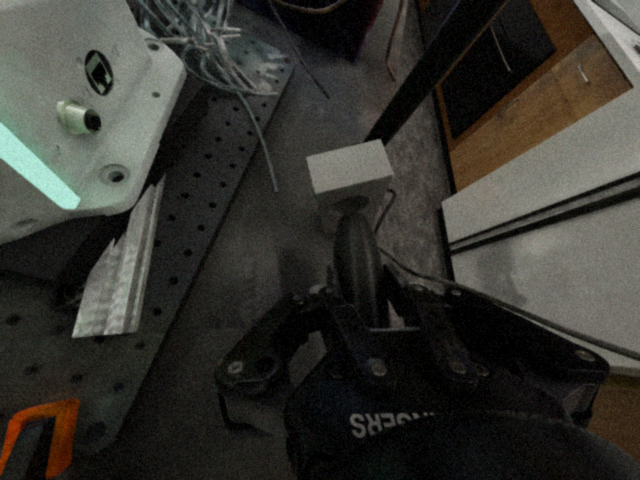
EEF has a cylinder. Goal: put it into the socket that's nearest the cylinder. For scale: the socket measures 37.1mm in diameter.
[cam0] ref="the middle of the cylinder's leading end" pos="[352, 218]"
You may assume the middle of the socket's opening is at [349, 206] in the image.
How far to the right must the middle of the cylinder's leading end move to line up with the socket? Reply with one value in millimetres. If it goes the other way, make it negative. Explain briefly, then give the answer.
Leading end at [352, 218], socket at [349, 206]
Gap along the axis ≈ 11.8 mm
Pushed straight in, it lands at [349, 206]
Its miss has a component of 0.0 px to the left
Scale that way ≈ 1.14 px/mm
Offset = 0.0 / 1.14 = 0.0 mm
Answer: 0.0
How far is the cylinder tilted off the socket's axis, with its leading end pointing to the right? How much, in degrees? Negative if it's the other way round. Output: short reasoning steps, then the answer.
Leading end at [352, 218]
50 mm back along its center line: [358, 275]
If it were straight, that would be at [368, 274]
The difference has a component of 10.1 px to the left
At about 1.27 px/mm, that's 10.1 / 1.27 = 8.0 mm
Its back end leans asin(8.0 / 50) = 9° that way, so its leading end points to the right
Answer: 9
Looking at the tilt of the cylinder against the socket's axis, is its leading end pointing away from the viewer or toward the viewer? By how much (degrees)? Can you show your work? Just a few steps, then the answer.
If it were straight, the cylinder would be seen about 70° from end-on
It's seen about 64° from end-on
Its back end leans 70 - 64 = 6° toward the viewer, so its leading end points away from the viewer
Answer: 6 degrees away
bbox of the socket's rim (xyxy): [328, 195, 369, 216]
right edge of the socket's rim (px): [369, 200]
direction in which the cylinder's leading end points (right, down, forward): [-0.04, -0.93, 0.36]
